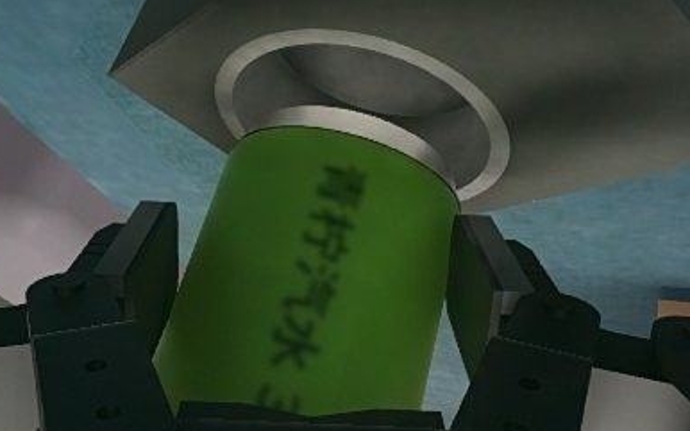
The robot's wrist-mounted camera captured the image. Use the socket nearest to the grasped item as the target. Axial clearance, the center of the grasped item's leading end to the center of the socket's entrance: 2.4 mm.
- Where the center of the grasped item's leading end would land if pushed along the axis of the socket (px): [353, 155]
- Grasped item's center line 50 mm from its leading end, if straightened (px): [292, 369]
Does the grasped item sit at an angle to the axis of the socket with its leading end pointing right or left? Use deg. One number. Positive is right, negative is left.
0
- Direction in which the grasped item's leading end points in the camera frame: [0.27, -0.86, 0.43]
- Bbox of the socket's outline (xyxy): [232, 43, 490, 200]
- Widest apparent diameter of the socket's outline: 266 px
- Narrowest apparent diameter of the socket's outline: 144 px
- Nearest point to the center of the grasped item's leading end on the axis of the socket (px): [355, 140]
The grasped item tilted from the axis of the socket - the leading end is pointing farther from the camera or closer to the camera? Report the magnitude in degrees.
Closer, 4°
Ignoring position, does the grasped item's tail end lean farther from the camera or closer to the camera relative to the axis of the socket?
Farther
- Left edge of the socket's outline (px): [231, 96]
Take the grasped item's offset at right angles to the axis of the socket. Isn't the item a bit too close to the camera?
No
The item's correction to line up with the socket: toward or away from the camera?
Toward
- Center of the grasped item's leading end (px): [351, 164]
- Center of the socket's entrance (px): [357, 132]
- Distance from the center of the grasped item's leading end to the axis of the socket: 10.4 mm
